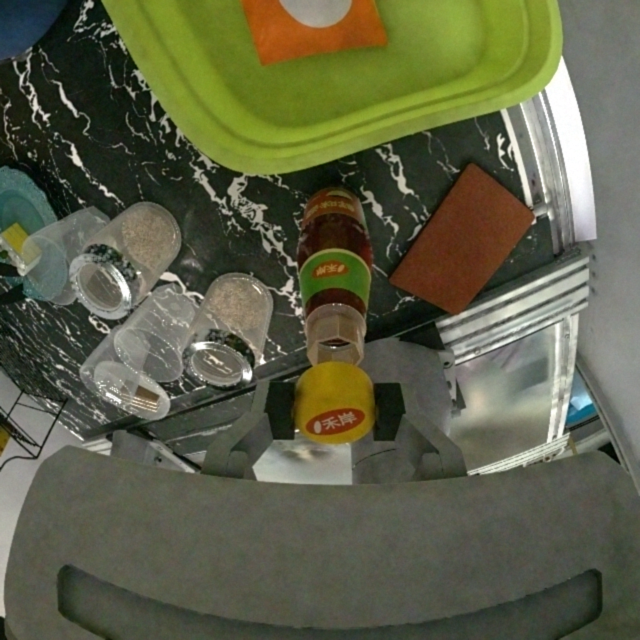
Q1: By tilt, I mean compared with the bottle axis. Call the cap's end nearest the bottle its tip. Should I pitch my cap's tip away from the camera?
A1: No.
